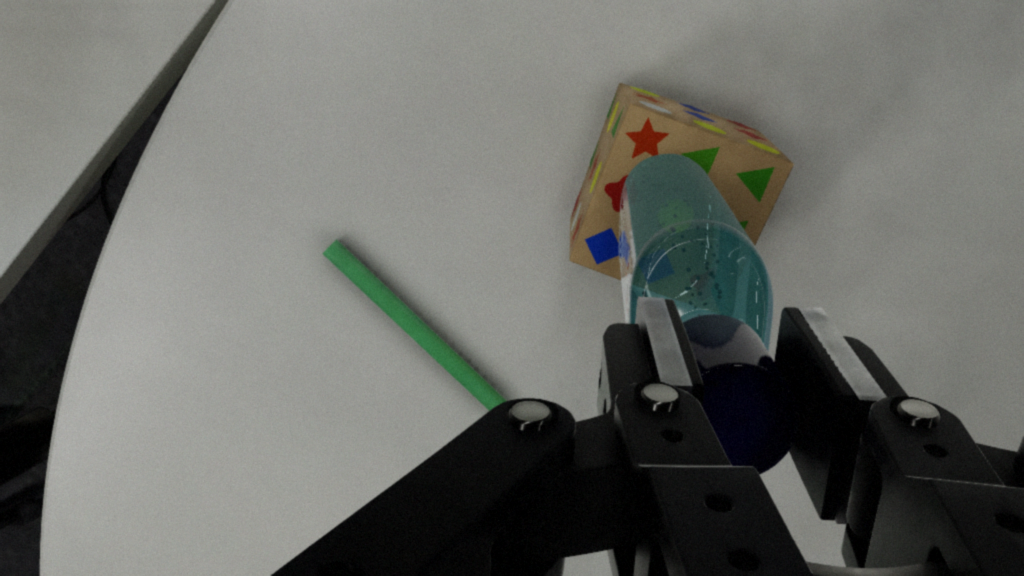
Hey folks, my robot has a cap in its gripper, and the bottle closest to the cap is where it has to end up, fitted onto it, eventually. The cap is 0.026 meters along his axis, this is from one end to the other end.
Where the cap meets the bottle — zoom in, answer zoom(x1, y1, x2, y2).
zoom(600, 260, 820, 480)
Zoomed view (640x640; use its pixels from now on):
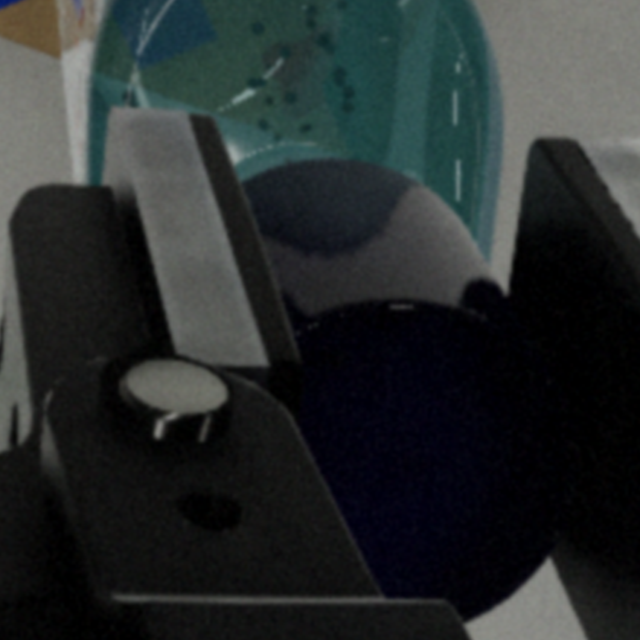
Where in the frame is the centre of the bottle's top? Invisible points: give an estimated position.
[307, 250]
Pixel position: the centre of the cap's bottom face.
[323, 306]
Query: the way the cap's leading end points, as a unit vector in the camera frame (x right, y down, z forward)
[0.08, -0.31, 0.95]
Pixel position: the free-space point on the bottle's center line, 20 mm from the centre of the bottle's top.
[344, 374]
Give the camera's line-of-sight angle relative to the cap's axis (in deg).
24 degrees
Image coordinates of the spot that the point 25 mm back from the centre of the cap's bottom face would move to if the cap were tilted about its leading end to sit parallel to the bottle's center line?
[376, 482]
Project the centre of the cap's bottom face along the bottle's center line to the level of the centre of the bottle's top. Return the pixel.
[306, 252]
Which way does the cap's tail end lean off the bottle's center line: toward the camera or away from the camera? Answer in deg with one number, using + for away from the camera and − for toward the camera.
-2
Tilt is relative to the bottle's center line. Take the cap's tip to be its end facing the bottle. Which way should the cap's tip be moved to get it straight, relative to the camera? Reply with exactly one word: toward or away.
toward
